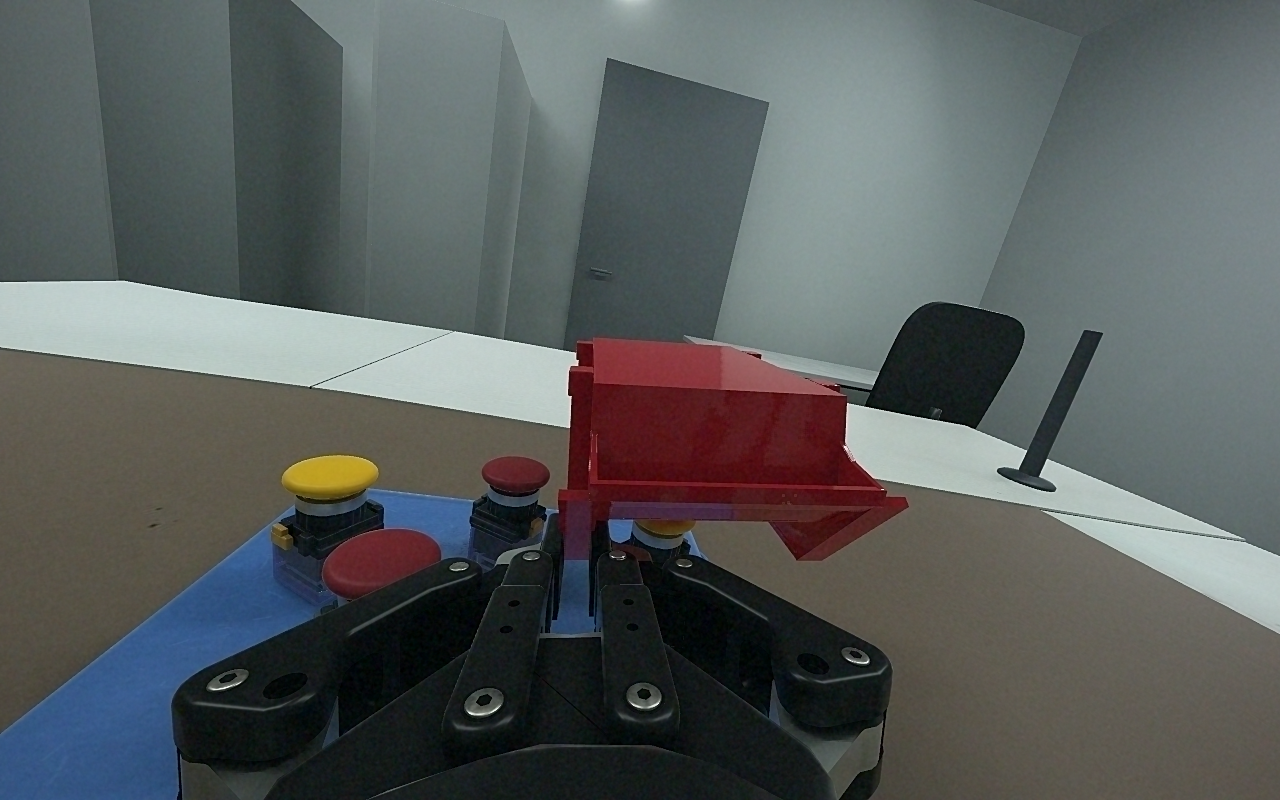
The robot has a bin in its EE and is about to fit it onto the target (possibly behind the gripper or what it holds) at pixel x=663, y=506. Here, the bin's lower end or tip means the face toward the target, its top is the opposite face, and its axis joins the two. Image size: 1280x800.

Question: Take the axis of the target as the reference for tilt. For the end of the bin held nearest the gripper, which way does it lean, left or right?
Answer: left
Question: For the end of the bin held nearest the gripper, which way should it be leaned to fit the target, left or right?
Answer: right
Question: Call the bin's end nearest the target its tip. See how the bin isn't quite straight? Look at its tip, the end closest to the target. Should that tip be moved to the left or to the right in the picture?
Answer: Left
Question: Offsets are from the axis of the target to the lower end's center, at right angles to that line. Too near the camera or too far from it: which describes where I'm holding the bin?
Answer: Too far from it.
